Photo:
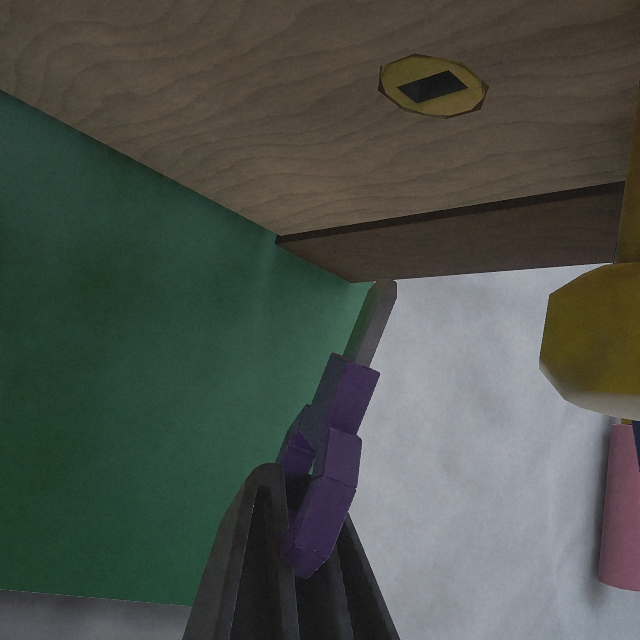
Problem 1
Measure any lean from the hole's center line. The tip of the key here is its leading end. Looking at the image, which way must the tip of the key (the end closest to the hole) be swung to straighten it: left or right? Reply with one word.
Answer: left

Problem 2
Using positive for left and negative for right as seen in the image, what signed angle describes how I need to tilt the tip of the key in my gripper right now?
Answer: 9°

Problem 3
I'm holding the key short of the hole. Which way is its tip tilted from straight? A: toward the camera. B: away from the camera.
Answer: A

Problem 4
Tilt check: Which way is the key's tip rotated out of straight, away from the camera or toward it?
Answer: The tip is rotated 11° toward the camera.

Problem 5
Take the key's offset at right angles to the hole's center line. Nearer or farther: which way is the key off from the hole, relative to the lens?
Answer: Farther

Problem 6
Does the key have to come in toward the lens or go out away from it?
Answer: in
